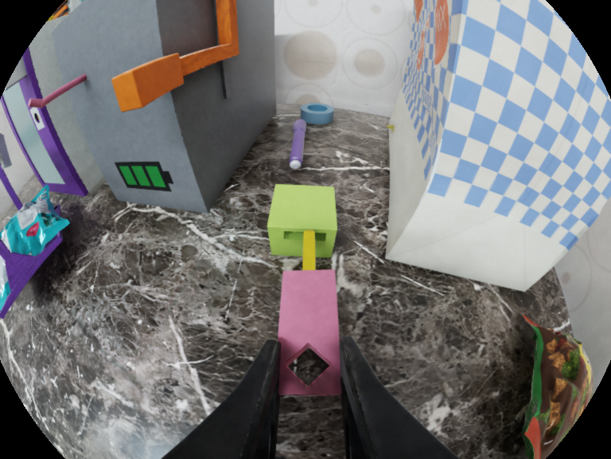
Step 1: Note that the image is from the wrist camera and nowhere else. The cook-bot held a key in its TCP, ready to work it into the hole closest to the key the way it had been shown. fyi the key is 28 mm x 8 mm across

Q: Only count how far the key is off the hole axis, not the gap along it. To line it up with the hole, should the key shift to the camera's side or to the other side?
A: the other side
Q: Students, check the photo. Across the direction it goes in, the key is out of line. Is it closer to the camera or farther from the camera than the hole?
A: Closer
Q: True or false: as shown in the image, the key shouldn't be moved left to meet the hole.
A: False
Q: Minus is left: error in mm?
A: 3 mm
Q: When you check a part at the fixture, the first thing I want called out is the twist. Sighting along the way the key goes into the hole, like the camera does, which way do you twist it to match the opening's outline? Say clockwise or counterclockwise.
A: clockwise
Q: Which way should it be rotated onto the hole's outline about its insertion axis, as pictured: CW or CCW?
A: CW
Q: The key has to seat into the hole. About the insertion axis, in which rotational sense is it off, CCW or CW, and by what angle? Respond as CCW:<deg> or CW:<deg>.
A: CCW:5
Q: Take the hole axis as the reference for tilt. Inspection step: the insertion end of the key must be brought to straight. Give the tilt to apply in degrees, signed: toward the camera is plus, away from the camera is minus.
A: 3°
